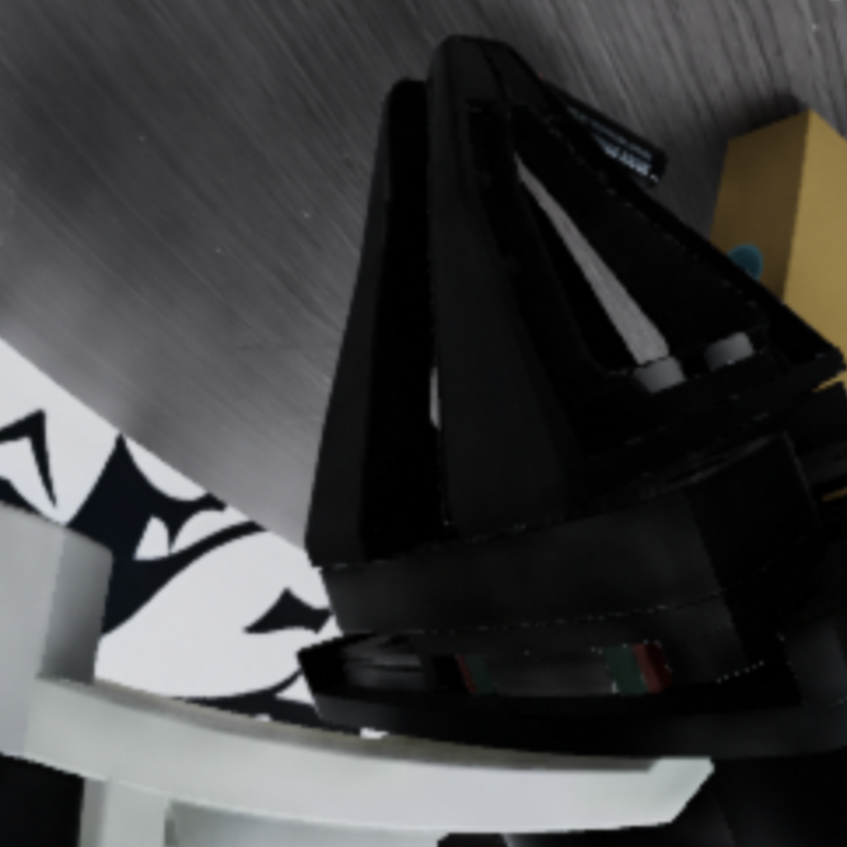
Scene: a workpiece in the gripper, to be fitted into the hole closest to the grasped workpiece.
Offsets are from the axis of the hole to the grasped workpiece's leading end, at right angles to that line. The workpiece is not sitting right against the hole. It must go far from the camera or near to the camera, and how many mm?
Near to the camera, by 10 mm.

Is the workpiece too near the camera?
No

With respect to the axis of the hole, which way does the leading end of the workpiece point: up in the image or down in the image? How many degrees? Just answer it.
up, 4°
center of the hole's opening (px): [736, 274]
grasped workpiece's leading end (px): [651, 170]
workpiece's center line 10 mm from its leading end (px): [616, 150]
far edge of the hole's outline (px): [722, 263]
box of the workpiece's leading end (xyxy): [633, 147, 669, 193]
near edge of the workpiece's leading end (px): [664, 178]
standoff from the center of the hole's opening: 27 mm
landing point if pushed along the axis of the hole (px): [734, 228]
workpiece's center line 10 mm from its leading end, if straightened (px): [616, 145]
